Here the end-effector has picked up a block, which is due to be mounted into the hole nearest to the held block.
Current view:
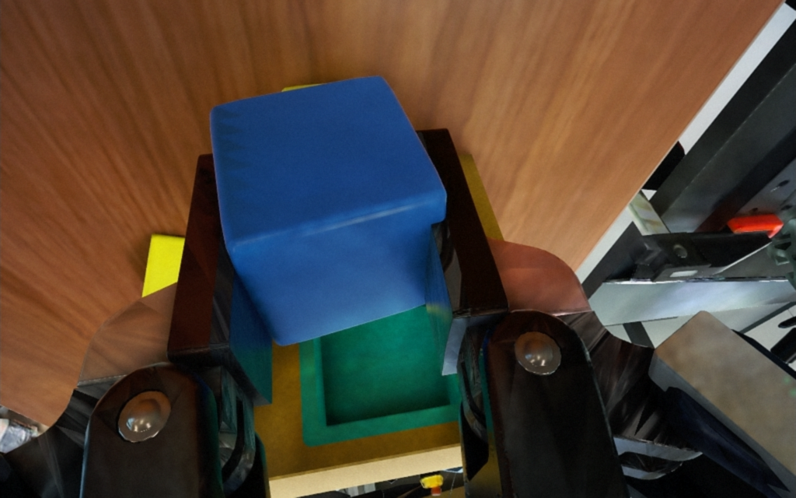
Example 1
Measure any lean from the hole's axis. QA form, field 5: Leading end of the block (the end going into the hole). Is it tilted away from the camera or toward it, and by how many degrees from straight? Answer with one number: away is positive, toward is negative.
-1.5°
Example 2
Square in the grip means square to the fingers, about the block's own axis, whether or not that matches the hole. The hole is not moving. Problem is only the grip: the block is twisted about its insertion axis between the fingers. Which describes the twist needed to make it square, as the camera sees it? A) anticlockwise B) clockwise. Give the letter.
B
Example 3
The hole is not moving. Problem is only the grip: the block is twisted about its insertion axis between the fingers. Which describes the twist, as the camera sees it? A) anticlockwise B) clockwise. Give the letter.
A
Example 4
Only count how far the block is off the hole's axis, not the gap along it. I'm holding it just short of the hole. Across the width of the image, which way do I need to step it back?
To the right.
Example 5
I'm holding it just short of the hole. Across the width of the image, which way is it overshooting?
To the left.
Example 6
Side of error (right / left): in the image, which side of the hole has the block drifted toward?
Left
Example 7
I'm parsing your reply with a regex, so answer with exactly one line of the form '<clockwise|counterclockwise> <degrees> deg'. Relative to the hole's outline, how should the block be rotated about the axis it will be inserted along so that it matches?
clockwise 8.8 deg
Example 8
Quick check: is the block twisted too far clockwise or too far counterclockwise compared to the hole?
counterclockwise
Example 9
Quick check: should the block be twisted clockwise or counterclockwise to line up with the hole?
clockwise
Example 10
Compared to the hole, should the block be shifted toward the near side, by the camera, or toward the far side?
Toward the near side, 4.7 mm.
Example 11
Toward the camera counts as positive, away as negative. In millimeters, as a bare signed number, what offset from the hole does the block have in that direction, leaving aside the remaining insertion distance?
-4.7
